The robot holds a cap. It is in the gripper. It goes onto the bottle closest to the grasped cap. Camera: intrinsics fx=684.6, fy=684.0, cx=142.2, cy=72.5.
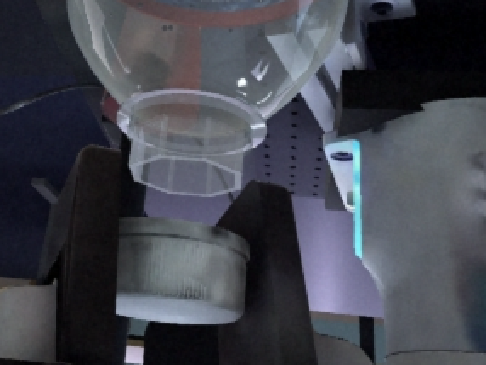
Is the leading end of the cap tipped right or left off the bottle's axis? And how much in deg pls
left, 1°
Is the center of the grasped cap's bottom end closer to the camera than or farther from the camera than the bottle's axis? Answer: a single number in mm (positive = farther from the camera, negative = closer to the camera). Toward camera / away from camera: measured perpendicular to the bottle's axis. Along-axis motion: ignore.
-6.2
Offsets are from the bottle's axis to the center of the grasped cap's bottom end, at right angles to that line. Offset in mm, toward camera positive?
6.2 mm
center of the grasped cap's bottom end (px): (169, 240)
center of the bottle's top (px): (185, 177)
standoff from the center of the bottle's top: 14.4 mm
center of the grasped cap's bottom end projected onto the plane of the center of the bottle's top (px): (177, 165)
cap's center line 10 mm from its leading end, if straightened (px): (162, 297)
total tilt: 1°
